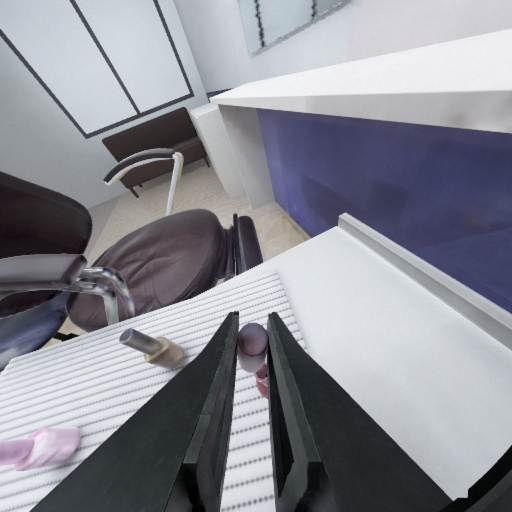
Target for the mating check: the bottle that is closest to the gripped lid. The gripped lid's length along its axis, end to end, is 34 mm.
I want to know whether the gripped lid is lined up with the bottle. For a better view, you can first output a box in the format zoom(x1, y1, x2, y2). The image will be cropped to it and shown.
zoom(180, 310, 280, 410)
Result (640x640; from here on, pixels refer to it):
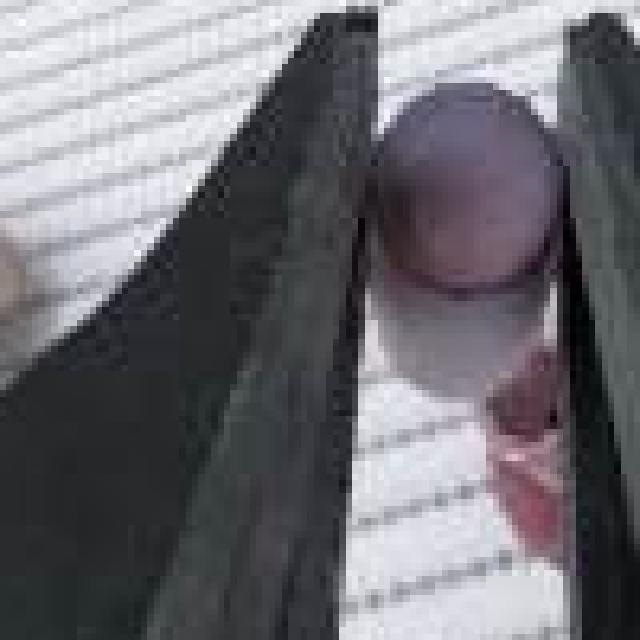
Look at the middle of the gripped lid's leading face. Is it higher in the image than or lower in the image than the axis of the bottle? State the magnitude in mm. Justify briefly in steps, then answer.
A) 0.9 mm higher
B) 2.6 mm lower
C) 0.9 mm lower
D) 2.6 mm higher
Leading end at (458, 298), bottle at (525, 391)
Gap along the axis ≈ 27.2 mm
Pushed straight on, it lands at (528, 363)
Its miss has a component of 28.3 px toward the top of the picture
Scale that way ≈ 10.79 px/mm
Offset = 28.3 / 10.79 = 2.6 mm
=> D
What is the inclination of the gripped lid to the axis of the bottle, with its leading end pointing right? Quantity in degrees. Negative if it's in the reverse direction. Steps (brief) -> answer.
Leading end at (458, 298)
30 mm back along its center line: (467, 194)
If it were straight, that would be at (345, 193)
The difference has a component of 117.1 px right
At about 13.14 px/mm, that's 117.1 / 13.14 = 8.9 mm
Its tail end leans asin(8.9 / 30) = 17° that way, so its leading end points left
=> -17
